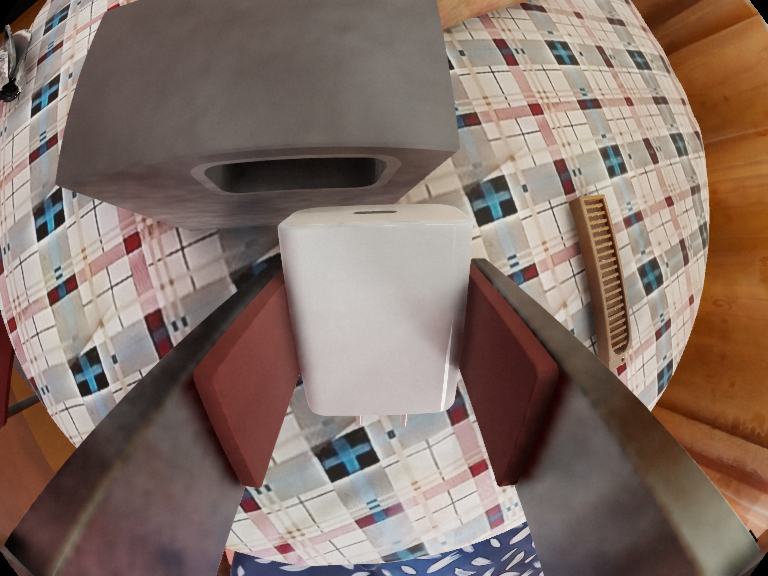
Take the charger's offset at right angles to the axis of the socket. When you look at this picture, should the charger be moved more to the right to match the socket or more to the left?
left

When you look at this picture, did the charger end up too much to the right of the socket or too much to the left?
right

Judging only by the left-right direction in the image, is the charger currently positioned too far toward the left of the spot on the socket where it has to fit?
No

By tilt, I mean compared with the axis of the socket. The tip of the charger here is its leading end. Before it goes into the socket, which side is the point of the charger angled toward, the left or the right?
It's angled toward the left.

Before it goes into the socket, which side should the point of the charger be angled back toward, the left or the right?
It should be angled back toward the right.

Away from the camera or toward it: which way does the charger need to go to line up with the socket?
away

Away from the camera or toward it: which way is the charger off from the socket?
toward

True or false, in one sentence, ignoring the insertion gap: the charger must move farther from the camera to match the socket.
True, it must move farther from the camera.

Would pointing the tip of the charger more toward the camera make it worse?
Yes

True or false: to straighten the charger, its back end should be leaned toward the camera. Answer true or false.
true
